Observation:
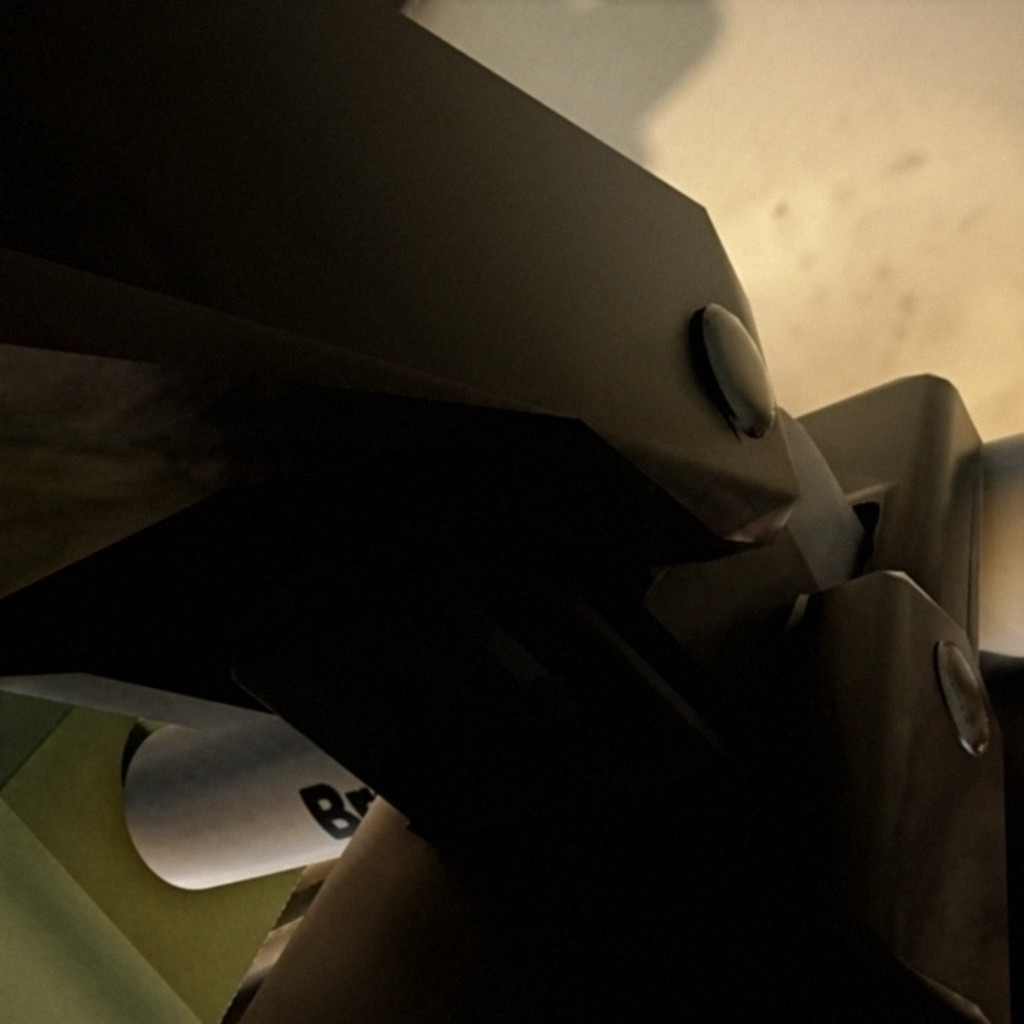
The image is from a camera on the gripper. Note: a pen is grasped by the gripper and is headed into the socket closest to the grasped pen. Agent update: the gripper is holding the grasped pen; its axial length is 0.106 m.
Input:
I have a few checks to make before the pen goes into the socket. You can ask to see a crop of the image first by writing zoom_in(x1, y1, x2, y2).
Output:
zoom_in(0, 524, 500, 1024)
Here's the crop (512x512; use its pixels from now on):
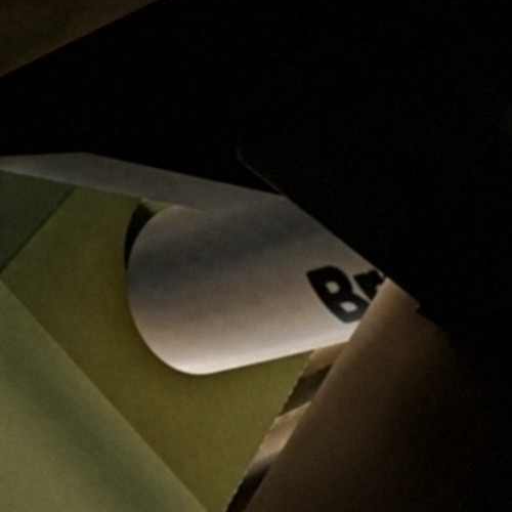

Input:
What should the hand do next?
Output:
Move the pen 2.8 mm up in the image and 8.1 mm away from the camera. Then push it straight in.
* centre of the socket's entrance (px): (192, 261)
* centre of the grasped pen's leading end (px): (196, 287)
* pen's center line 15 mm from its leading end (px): (296, 256)
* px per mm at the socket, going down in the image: 8.8
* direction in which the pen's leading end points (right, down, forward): [-0.80, 0.33, 0.50]

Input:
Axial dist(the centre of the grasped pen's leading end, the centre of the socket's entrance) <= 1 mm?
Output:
no
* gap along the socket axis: 8.3 mm
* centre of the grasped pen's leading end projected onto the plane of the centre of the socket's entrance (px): (144, 302)
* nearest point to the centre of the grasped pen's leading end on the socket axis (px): (242, 245)
